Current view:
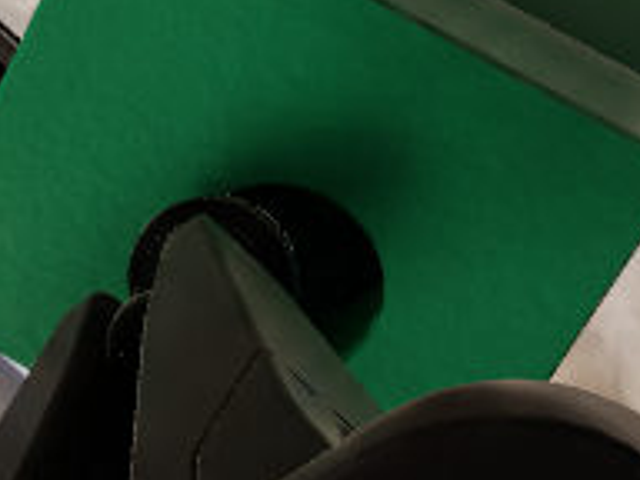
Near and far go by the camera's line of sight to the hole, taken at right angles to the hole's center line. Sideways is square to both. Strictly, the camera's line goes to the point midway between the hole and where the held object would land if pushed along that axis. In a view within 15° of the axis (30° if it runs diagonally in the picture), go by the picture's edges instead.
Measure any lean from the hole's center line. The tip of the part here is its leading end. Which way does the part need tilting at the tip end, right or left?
Left
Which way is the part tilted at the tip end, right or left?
Right
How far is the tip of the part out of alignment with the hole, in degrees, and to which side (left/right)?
6.0 degrees, right
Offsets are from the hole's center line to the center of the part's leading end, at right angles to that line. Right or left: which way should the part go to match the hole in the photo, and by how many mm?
Right, 5.3 mm
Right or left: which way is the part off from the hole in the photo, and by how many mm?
Left, 5.3 mm
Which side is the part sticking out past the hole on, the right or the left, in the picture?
left
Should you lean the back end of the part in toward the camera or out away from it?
away
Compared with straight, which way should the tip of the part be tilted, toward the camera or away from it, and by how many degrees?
Toward the camera, 5.1°
